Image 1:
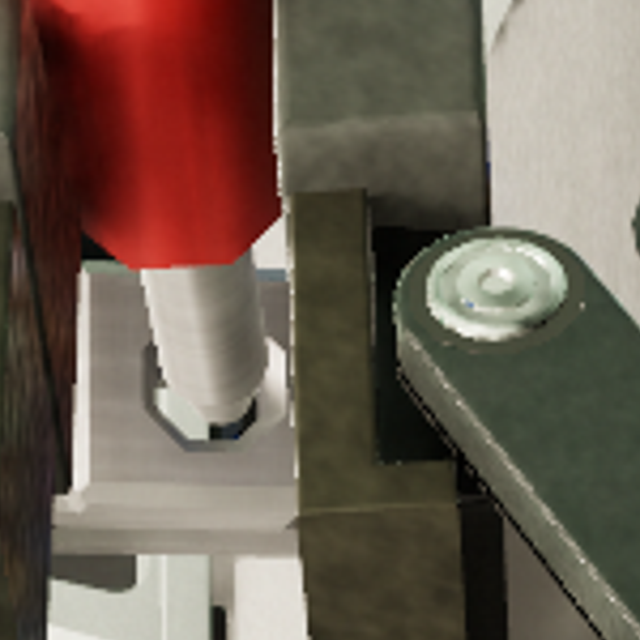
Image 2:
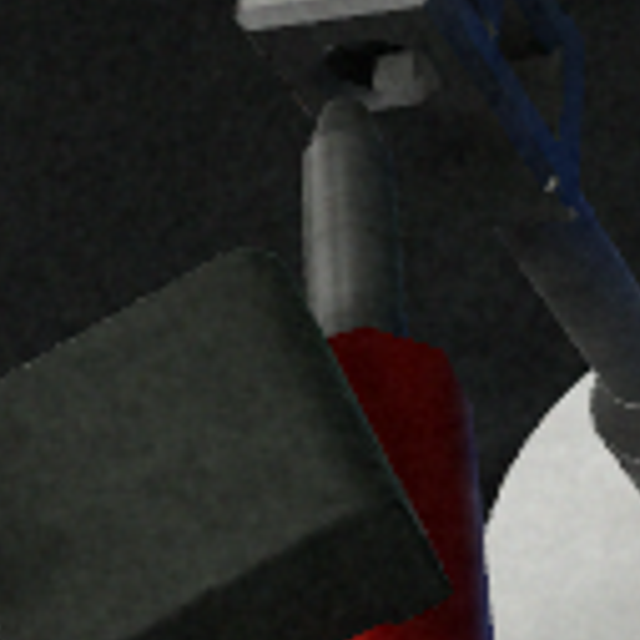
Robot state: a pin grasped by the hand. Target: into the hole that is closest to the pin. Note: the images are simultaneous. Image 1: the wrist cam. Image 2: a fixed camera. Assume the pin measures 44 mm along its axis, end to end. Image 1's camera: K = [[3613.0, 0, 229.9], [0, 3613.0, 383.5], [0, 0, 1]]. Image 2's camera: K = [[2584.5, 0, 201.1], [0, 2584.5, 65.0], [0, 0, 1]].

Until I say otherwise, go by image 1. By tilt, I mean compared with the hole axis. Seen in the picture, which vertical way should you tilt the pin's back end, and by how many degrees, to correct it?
Down, 13°
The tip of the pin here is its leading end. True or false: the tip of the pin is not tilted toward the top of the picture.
True
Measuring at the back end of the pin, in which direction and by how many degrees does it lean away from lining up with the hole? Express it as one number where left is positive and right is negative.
+16°
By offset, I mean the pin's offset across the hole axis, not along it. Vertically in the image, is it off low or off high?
Low
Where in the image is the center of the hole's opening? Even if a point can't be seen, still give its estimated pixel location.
(213, 381)
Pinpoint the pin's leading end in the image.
(222, 401)
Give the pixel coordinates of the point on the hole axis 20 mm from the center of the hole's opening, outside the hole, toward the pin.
(304, 269)
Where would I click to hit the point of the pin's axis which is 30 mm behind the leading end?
(160, 60)
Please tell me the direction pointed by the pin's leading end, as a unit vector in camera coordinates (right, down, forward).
[0.08, 0.46, 0.89]
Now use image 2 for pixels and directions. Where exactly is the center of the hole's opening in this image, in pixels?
(374, 73)
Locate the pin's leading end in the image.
(345, 112)
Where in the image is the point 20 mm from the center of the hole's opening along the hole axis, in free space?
(342, 403)
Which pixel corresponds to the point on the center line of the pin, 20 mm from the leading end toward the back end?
(359, 374)
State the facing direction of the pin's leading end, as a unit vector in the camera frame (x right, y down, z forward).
[0.01, -0.64, 0.77]
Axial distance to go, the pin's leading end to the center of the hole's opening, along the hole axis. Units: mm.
2.4 mm
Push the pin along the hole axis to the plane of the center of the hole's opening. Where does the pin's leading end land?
(348, 76)
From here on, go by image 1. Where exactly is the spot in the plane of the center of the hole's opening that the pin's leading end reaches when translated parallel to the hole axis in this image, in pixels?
(213, 412)
